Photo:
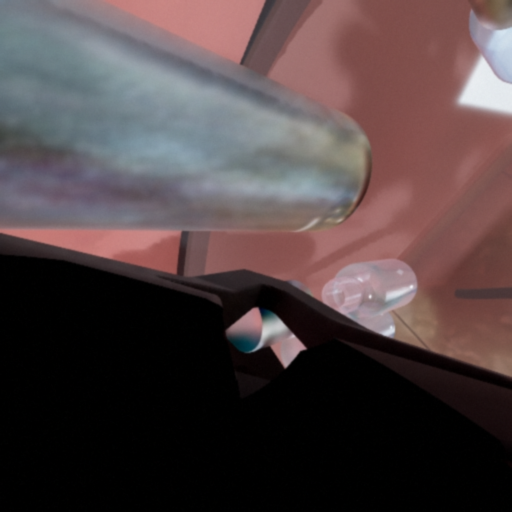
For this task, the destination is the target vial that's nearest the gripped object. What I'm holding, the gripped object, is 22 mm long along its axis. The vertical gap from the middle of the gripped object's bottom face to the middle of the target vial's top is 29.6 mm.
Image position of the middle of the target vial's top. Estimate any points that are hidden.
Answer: [335, 296]

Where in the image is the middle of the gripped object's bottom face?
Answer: [294, 307]

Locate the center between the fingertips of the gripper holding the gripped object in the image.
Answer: [252, 310]

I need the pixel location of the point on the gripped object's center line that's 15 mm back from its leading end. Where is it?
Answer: [258, 315]

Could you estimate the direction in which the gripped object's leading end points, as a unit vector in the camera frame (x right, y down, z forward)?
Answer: [0.72, -0.05, 0.69]

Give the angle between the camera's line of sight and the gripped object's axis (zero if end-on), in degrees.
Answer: 41

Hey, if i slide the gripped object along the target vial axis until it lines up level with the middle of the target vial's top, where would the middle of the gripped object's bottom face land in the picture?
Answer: [346, 294]

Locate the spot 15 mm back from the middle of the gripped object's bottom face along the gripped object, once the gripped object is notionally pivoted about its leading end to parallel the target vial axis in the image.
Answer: [259, 315]

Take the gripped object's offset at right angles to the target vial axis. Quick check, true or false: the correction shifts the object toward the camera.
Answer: False

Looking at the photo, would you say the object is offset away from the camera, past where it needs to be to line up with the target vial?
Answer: No

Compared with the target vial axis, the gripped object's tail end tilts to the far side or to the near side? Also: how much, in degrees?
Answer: 1 deg to the far side
